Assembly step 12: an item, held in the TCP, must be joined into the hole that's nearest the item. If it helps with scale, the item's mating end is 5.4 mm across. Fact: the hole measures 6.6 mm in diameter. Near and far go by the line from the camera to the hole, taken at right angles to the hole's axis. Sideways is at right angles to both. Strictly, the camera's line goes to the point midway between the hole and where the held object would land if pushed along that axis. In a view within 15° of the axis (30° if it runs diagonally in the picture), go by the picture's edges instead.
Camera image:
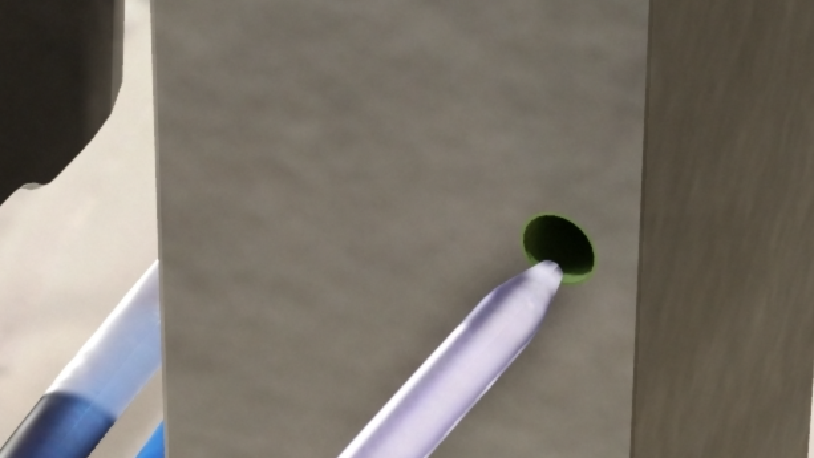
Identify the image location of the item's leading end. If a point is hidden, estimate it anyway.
[551, 271]

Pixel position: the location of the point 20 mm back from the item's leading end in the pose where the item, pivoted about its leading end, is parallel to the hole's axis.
[446, 398]

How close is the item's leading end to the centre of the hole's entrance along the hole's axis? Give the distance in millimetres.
5.0 mm

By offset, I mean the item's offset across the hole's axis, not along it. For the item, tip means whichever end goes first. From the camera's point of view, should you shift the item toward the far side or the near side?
The far side

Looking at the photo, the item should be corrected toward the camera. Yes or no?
No

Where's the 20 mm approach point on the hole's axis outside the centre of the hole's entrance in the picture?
[455, 374]

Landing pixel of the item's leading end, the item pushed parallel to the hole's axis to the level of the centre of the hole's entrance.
[575, 241]

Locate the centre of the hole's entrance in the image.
[558, 249]

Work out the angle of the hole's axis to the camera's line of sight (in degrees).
42°

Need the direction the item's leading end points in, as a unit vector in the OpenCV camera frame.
[0.43, -0.55, 0.72]

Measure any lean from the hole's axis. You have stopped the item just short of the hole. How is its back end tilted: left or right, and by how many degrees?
Left, 2°

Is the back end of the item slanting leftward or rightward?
It slants leftward.

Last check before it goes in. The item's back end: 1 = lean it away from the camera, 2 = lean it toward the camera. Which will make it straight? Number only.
2

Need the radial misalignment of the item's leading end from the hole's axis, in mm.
2.0 mm
